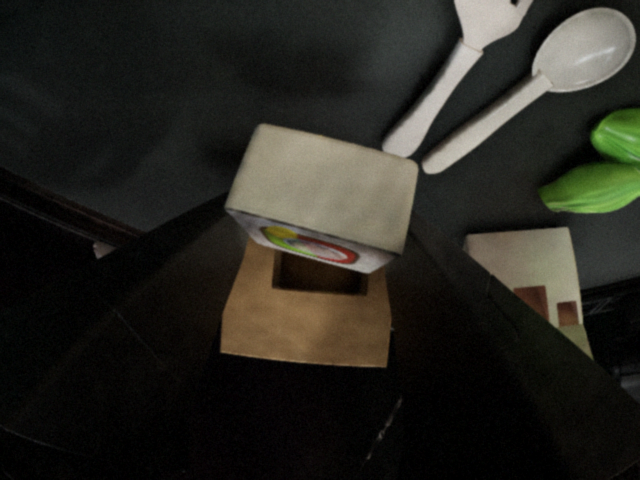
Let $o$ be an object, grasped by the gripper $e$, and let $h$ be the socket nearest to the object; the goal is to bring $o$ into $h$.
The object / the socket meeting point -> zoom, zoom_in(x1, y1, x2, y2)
zoom_in(190, 110, 410, 330)
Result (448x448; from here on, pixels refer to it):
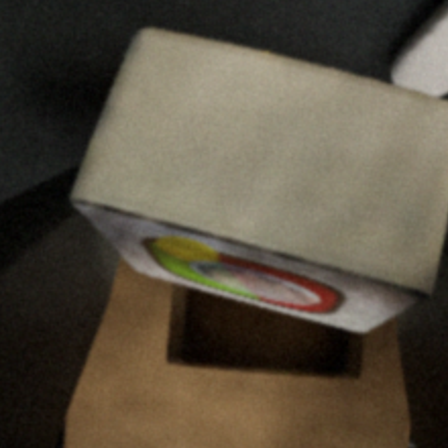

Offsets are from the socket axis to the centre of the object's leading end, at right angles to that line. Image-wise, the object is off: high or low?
High

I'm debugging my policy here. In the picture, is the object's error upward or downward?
Upward

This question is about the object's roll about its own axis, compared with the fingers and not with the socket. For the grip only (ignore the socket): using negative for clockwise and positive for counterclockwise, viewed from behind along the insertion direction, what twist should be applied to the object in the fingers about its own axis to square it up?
10°

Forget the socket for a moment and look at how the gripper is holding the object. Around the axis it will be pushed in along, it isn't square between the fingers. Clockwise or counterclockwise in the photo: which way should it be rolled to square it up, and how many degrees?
counterclockwise, 10 degrees

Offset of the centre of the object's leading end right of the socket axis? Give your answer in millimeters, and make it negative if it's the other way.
-0.2

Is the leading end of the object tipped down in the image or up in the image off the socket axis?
Down

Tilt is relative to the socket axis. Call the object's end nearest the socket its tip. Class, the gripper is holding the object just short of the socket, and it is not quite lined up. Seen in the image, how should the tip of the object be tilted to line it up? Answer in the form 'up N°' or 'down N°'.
up 5°

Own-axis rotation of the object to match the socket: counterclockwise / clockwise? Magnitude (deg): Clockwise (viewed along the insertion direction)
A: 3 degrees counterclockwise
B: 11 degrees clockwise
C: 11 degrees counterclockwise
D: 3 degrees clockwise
C

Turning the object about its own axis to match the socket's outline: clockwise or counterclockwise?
Counterclockwise

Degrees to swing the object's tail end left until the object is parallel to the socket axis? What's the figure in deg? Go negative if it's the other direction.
0
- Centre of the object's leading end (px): x=266, y=237
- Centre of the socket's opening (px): x=267, y=314
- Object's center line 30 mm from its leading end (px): x=269, y=167
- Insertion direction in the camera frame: [0.00, 0.13, 0.99]
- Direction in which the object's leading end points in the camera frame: [-0.01, 0.21, 0.98]

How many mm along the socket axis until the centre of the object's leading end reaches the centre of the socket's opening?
Hard to tell from nearly end-on: about 25 to 39 mm. A side view would help.
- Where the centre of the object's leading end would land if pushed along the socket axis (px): x=266, y=261
